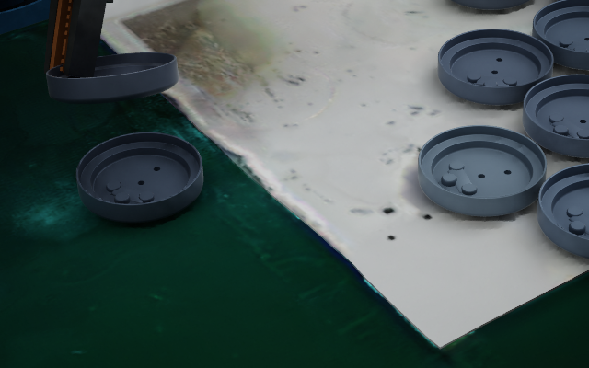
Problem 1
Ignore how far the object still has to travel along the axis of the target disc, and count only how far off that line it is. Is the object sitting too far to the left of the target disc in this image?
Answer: Yes

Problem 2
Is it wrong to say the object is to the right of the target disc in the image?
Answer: Yes

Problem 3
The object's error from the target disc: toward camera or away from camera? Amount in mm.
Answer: Away from camera, 6.8 mm.

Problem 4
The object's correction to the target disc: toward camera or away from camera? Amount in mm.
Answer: Toward camera, 6.8 mm.

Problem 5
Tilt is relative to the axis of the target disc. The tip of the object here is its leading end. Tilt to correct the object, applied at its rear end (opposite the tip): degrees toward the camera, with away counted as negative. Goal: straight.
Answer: 21°
